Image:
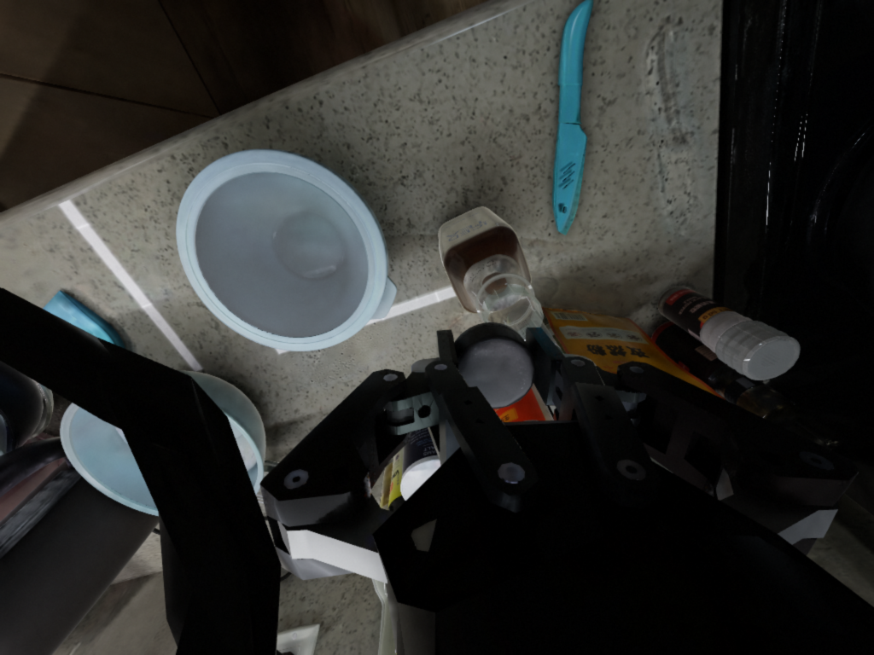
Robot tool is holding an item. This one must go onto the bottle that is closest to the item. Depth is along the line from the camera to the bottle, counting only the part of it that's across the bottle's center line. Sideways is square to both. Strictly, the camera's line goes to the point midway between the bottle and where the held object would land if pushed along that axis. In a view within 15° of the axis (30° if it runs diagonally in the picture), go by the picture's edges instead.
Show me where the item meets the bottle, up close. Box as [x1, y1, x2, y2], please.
[360, 210, 600, 450]
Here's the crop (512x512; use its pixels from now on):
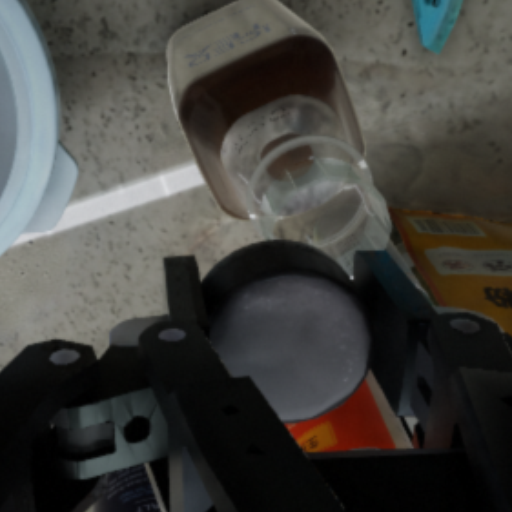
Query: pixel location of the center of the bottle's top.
[328, 234]
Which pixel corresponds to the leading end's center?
[273, 316]
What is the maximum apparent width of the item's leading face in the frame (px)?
167 px
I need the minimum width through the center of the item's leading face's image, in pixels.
147 px
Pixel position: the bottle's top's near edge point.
[307, 181]
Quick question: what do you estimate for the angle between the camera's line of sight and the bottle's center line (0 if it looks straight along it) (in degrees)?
29 deg
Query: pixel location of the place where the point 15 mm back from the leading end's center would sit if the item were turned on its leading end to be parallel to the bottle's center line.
[285, 352]
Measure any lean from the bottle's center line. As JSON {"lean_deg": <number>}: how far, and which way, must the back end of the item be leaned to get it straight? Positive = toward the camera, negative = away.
{"lean_deg": -5}
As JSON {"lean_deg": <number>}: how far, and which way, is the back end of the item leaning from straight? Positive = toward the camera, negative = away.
{"lean_deg": 5}
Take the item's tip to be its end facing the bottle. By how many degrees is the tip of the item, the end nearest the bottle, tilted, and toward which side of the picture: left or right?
2° to the left
